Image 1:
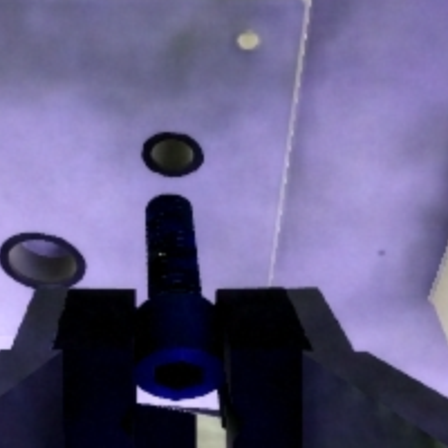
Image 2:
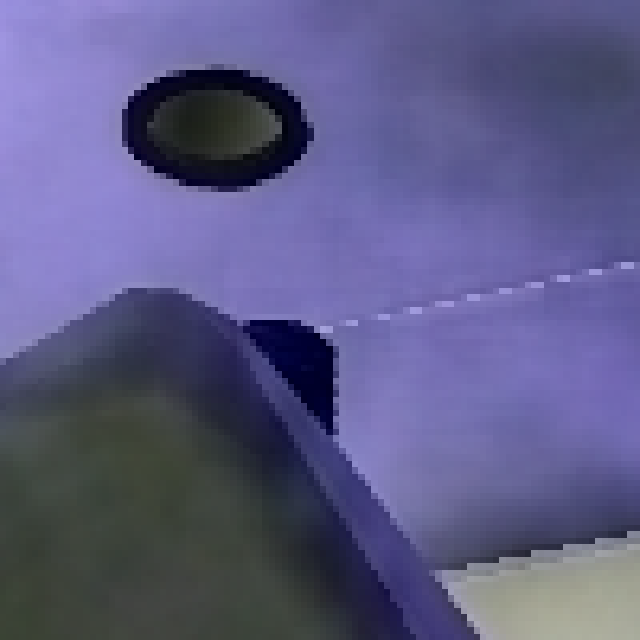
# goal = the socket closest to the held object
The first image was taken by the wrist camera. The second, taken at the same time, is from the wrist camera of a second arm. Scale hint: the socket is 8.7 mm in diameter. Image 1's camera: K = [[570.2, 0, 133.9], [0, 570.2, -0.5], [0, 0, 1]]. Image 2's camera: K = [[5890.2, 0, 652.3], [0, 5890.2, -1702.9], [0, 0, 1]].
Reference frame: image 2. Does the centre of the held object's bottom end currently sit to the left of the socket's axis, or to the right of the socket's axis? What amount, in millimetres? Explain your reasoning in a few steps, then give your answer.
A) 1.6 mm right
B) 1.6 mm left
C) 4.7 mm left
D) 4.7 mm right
Leading end at (273, 350), socket at (215, 129)
Gap along the axis ≈ 18.1 mm
Pushed straight in, it lands at (287, 111)
Its miss has a component of 71.1 px to the right
Scale that way ≈ 15.02 px/mm
Offset = 71.1 / 15.02 = 4.7 mm
Answer: D

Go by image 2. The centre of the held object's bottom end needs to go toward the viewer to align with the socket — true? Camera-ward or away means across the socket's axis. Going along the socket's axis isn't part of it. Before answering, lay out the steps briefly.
Image 2: leading end at (273, 350), socket at (215, 129)
Image 1: leading end at (168, 207), socket at (172, 155)
Let g be the gap along the axis, d the offset away from image 2's camera, and s the offset to the right in image 2
s ≈ 4.7 mm
In image 2 it looks 13.3 mm out along the axis: 0.81 g + 0.59 d = 13.3
In image 1 it looks -0.3 mm across the axis (right is positive): 0.92 d + 0.39 s = -0.3
Solving: g = 18.1 mm, d = -2.3 mm
Answer: no

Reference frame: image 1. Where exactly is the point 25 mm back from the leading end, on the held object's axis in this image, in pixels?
(177, 352)

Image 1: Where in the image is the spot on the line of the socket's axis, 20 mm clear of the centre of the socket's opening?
(169, 236)

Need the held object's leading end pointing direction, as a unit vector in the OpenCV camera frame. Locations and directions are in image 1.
[0.00, -0.49, 0.87]

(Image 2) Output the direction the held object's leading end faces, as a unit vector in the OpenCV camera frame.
[-0.03, -0.65, 0.76]

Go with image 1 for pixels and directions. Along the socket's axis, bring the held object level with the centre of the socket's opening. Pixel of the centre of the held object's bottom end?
(171, 136)
